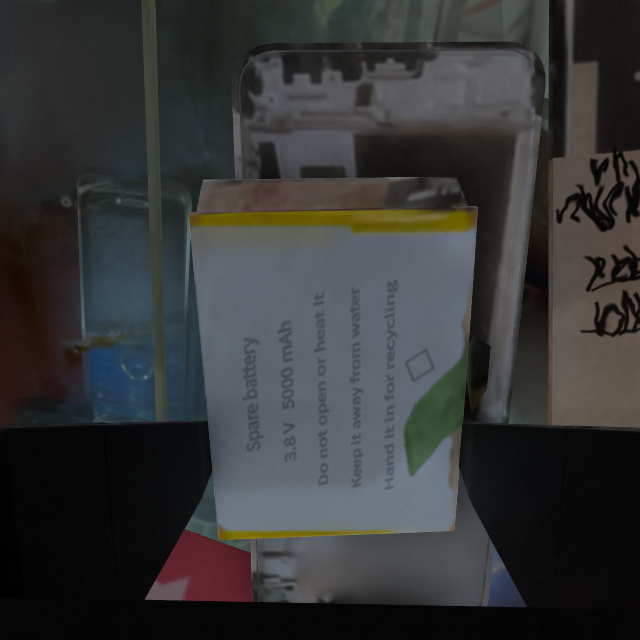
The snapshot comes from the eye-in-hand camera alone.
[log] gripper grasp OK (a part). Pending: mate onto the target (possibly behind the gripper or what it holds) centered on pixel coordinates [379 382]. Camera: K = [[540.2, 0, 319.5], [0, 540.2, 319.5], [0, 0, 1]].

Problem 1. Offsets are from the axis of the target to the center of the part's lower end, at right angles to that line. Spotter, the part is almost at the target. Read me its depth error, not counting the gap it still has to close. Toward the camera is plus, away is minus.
+6.5 mm

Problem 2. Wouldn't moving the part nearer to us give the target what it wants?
No

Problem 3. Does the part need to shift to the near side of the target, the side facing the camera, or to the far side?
far

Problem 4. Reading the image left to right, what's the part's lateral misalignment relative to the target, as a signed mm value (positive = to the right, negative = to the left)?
-10.0 mm

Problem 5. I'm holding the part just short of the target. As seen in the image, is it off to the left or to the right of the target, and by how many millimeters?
To the left, 10.0 mm

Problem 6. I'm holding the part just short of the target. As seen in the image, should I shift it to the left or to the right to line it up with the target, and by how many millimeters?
To the right, 10.0 mm

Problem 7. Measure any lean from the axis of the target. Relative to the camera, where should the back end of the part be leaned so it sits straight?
Toward the camera
